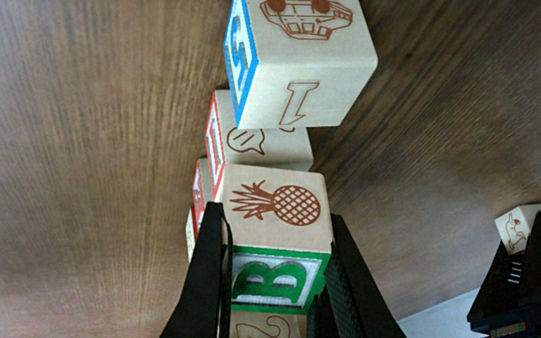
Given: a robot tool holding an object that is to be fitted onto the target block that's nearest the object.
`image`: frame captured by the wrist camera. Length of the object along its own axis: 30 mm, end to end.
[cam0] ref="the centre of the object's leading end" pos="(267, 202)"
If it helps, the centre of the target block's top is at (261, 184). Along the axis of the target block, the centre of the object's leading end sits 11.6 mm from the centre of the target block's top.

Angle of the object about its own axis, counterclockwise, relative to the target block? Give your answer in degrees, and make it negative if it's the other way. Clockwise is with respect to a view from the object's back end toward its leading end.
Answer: 0.7
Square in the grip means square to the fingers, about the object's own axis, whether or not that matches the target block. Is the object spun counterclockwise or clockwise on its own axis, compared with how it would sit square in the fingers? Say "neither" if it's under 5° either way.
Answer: neither
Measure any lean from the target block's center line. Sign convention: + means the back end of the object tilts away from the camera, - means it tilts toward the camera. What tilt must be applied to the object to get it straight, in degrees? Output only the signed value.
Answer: +22.6
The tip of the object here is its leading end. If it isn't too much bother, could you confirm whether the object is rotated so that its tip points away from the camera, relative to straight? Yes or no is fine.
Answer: Yes
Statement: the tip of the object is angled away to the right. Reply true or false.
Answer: true
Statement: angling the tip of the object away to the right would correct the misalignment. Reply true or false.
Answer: false
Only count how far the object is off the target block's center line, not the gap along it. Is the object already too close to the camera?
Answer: Yes
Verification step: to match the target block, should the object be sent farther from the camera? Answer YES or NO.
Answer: YES
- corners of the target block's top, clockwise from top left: (224, 166), (315, 161), (291, 198), (213, 204)
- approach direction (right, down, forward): [-0.17, -0.89, 0.42]
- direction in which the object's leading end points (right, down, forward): [-0.03, -0.68, 0.74]
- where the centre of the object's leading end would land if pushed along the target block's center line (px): (260, 169)
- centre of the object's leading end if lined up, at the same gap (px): (267, 215)
